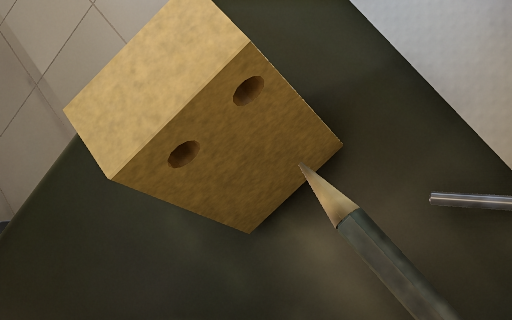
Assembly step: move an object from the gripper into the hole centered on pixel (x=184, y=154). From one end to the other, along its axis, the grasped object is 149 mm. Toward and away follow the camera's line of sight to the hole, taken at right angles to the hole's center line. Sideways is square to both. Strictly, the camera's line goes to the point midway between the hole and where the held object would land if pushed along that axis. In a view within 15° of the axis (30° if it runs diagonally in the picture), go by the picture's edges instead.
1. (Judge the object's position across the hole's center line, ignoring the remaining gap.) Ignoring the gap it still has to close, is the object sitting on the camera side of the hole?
No
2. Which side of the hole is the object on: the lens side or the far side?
the far side
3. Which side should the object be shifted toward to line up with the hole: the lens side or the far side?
the lens side
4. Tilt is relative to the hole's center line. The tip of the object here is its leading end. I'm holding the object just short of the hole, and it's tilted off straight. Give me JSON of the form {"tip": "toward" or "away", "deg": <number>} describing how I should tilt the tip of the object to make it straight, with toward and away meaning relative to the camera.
{"tip": "away", "deg": 6}
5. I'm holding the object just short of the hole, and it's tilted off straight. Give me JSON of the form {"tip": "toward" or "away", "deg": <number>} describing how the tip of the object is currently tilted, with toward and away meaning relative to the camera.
{"tip": "toward", "deg": 6}
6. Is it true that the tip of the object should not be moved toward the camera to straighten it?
Yes
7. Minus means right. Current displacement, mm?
-17.9 mm
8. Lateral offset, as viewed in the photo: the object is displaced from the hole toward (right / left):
Right
